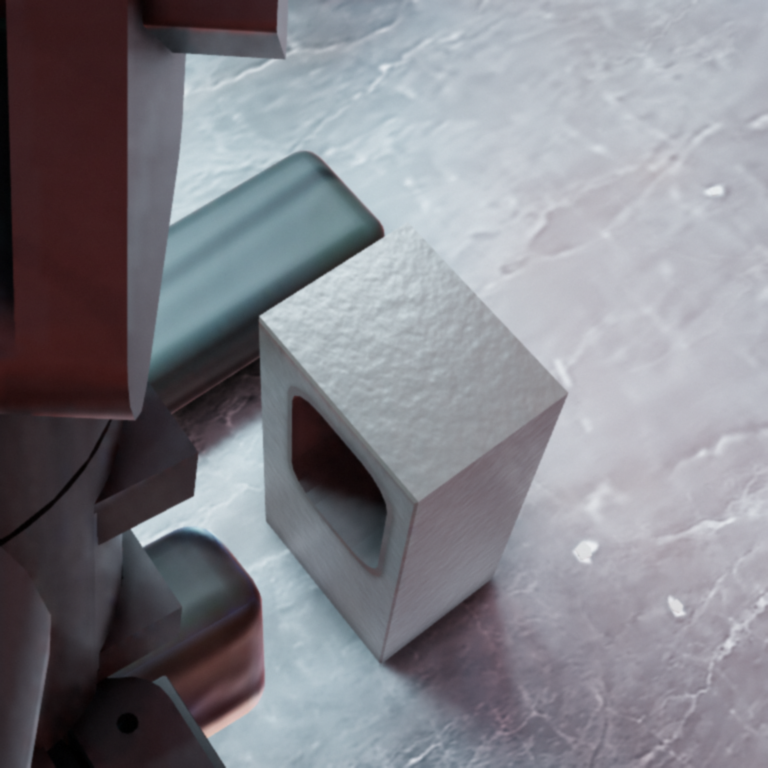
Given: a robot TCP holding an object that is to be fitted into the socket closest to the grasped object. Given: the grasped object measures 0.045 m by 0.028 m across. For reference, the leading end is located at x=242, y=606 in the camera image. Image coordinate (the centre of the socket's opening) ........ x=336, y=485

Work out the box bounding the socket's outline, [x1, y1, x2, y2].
[291, 395, 386, 568]
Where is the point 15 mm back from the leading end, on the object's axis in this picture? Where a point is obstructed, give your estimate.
x=180, y=641
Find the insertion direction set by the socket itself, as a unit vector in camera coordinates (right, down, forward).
[0.78, -0.53, 0.34]
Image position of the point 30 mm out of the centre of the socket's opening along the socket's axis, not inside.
x=224, y=563
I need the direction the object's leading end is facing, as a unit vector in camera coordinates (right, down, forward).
[0.80, -0.42, 0.43]
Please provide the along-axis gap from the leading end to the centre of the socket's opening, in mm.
32.2
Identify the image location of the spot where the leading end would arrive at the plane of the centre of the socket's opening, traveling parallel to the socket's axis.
x=361, y=520
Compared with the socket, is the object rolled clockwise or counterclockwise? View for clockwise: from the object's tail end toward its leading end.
counterclockwise
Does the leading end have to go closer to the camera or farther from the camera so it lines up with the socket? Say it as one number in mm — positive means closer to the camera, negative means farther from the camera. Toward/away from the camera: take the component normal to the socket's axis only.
-0.6
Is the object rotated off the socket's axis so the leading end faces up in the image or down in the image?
down
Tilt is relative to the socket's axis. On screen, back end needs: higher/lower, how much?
Lower, 6°
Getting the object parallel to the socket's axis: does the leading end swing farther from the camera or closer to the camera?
closer
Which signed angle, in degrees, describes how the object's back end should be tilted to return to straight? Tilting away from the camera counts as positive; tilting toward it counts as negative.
+7°
